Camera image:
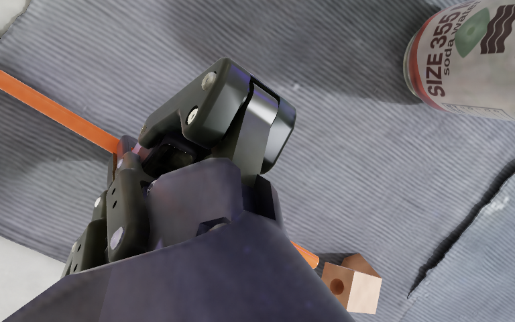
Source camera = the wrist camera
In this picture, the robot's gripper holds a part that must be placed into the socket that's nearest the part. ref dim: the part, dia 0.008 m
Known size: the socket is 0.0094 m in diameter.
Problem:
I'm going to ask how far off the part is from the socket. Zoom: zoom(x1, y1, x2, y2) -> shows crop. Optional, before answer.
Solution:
zoom(270, 222, 370, 322)
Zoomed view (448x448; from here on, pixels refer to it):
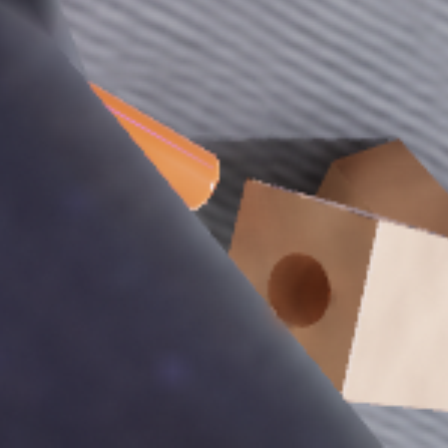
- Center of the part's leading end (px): (201, 182)
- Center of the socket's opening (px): (298, 289)
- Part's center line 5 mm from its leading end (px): (171, 165)
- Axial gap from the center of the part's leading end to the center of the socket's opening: 15.1 mm
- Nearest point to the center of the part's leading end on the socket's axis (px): (239, 278)
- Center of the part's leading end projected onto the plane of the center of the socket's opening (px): (260, 198)
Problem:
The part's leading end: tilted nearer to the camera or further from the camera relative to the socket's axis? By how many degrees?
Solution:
Nearer, 27°
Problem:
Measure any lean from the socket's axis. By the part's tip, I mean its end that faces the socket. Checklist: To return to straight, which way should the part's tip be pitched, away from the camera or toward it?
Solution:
The tip should be pitched 27° away from the camera.
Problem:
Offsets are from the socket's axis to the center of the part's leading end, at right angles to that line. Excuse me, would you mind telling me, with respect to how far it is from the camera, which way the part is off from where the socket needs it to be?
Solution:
Too far from the camera
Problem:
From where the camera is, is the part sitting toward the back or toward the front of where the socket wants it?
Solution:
back
